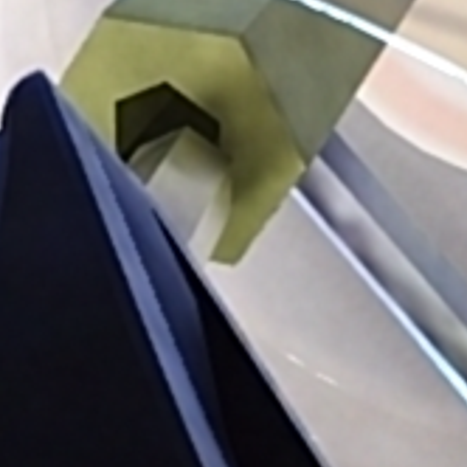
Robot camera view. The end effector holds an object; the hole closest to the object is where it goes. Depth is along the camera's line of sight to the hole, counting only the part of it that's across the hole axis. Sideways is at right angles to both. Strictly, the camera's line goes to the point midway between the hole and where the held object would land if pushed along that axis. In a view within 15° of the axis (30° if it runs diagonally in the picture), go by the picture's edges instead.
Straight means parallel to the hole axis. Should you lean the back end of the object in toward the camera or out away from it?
away
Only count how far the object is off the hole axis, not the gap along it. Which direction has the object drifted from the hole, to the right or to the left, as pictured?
It has drifted to the right.
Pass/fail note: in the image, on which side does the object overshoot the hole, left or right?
Right
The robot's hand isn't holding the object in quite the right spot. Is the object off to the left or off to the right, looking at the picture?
It's off to the right.
